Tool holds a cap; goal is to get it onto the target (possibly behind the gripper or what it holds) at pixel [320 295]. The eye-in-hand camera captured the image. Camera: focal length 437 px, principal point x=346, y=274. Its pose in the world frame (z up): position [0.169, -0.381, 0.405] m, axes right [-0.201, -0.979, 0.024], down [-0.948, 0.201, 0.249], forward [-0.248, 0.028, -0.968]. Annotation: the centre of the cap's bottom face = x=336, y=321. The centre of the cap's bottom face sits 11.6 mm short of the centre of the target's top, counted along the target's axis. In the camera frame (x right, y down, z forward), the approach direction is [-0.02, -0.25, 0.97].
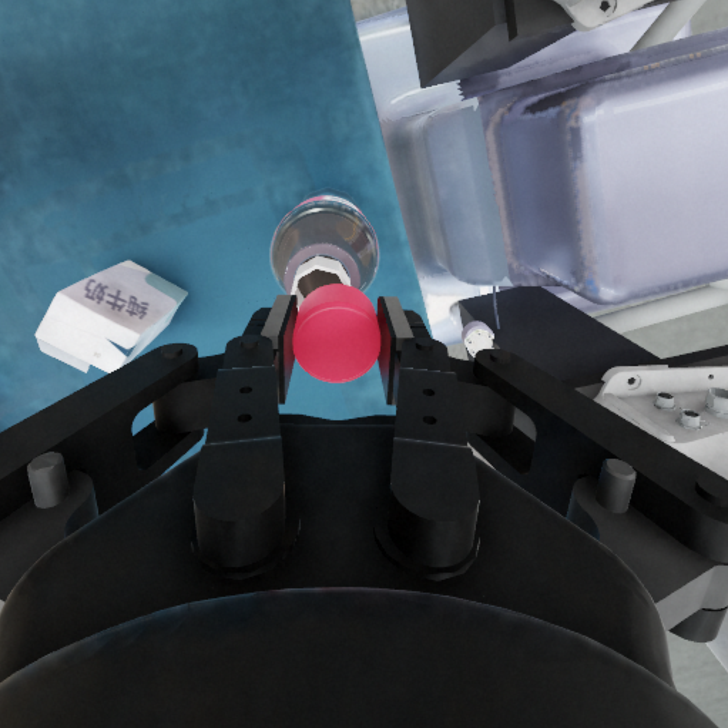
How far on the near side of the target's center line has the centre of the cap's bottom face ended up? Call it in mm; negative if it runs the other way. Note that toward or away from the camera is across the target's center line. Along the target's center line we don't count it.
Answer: -6.5

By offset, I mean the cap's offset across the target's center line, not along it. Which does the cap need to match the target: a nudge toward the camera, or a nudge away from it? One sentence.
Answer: It needs a nudge toward the camera.

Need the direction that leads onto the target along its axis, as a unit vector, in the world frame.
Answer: [0.00, 0.00, -1.00]

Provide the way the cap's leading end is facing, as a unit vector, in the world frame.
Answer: [0.05, -0.01, -1.00]

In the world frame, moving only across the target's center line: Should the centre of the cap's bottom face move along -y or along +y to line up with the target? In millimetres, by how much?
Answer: +y, 4.9 mm

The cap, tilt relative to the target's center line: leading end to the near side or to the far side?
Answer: near side

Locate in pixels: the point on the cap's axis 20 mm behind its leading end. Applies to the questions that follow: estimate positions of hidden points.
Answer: x=336, y=345

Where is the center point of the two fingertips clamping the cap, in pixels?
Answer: x=337, y=327

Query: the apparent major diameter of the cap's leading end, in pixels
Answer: 80 px

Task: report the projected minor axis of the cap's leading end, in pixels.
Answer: 73 px

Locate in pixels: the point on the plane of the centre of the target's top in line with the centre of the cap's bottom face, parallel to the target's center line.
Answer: x=336, y=311
